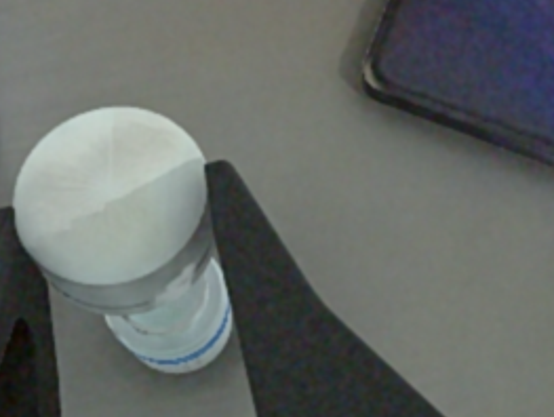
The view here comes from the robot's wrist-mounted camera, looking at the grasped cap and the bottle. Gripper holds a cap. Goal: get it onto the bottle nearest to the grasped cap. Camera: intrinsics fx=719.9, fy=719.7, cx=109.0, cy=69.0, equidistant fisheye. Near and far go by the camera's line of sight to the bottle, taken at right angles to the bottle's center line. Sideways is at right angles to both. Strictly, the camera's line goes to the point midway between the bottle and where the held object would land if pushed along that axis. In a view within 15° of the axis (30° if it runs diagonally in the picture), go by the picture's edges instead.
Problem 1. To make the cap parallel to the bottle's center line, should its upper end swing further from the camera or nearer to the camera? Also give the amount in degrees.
nearer, 4°
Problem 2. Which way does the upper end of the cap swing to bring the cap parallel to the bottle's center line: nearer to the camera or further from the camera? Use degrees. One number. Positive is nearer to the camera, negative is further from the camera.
4
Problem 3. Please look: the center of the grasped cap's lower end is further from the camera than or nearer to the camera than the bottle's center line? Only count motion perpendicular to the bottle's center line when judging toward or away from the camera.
nearer
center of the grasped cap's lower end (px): [125, 225]
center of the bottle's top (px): [158, 286]
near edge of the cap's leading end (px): [169, 302]
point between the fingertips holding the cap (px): [118, 214]
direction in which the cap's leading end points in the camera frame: [0.22, 0.58, 0.79]
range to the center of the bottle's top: 16.0 cm
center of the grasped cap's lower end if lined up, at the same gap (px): [105, 193]
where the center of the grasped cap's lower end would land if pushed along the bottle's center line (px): [172, 308]
